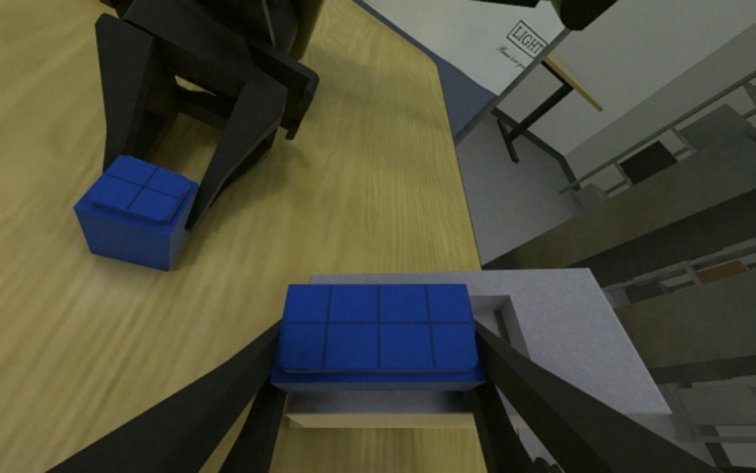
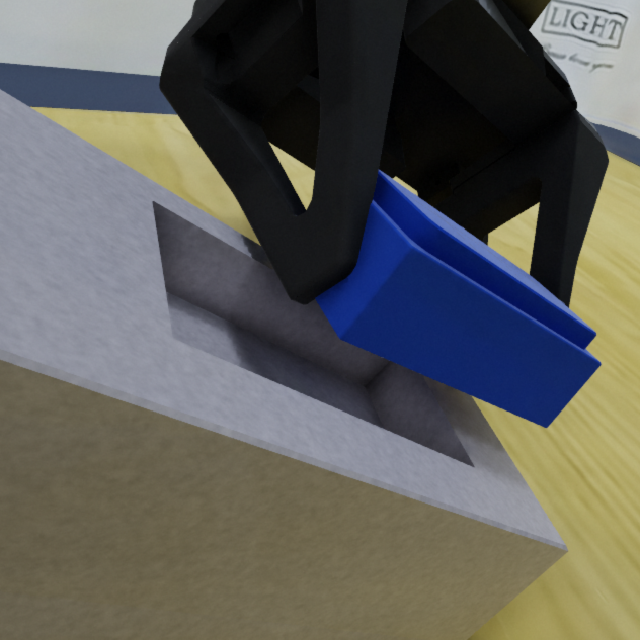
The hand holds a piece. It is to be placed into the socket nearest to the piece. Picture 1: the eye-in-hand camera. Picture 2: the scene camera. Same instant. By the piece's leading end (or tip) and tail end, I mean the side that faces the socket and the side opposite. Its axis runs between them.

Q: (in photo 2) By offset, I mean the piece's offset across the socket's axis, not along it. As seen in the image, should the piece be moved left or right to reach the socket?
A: Left
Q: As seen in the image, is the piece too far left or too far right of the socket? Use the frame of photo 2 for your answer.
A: Too far right
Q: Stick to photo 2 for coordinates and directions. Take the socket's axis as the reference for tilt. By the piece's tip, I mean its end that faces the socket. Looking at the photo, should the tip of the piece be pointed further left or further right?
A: It should be pointed further left.
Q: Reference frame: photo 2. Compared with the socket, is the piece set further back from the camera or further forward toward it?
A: Further back
